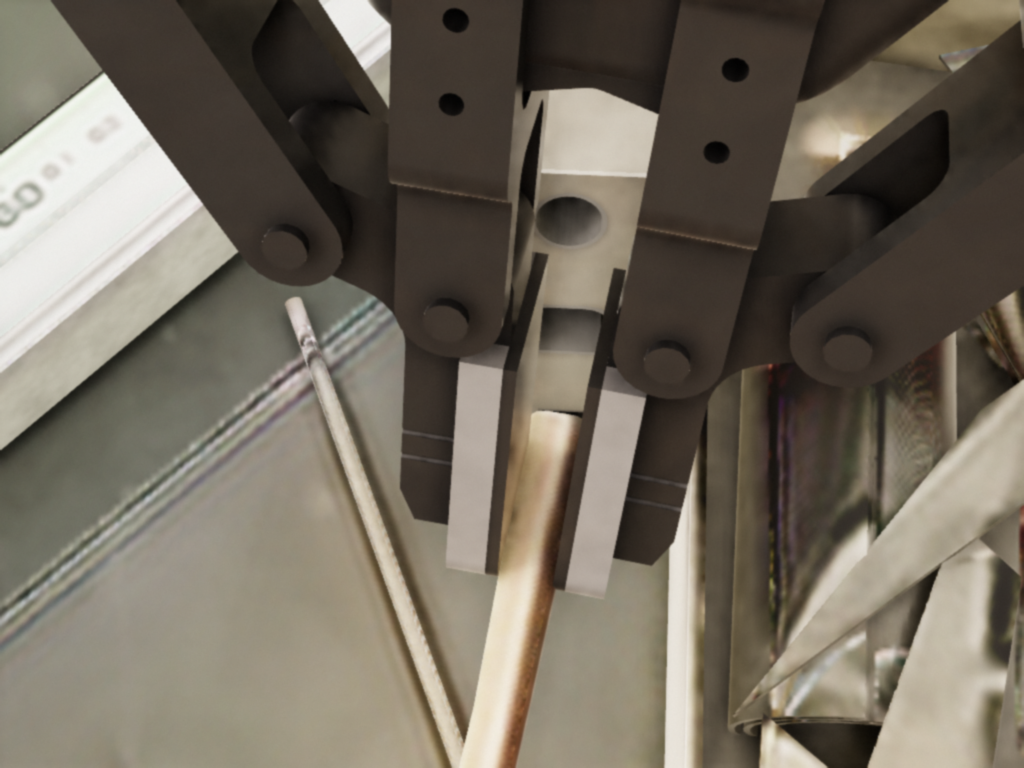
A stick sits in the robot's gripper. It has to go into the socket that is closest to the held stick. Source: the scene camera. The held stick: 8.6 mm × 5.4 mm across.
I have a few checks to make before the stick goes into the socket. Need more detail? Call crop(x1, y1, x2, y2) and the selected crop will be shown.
crop(290, 220, 730, 660)
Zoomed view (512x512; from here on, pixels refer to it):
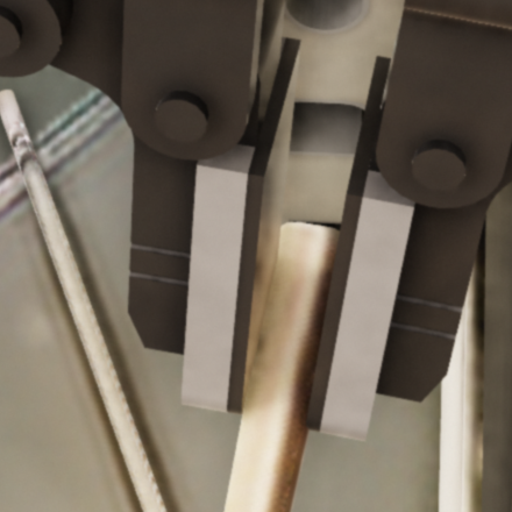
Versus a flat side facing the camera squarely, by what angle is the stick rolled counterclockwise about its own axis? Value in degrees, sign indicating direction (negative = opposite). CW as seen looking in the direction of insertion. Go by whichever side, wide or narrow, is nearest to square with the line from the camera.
5
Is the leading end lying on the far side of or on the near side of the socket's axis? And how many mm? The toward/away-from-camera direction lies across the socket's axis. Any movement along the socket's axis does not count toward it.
2 mm to the far side
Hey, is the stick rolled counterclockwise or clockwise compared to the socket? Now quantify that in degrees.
1 degree clockwise
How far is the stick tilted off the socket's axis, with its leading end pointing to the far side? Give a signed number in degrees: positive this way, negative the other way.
1
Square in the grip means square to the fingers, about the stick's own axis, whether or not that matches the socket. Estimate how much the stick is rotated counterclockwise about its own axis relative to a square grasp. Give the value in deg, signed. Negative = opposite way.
2
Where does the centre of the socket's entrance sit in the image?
(319, 127)
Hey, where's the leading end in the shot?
(314, 236)
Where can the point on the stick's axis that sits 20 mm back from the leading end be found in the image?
(284, 370)
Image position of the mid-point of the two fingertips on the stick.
(293, 320)
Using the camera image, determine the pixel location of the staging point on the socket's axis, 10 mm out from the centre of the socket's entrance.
(316, 189)
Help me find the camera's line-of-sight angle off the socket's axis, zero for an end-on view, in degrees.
47
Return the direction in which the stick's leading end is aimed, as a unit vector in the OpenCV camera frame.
[0.18, -0.73, 0.66]
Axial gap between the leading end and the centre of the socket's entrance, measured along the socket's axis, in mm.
16 mm
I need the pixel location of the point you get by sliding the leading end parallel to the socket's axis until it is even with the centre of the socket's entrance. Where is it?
(319, 137)
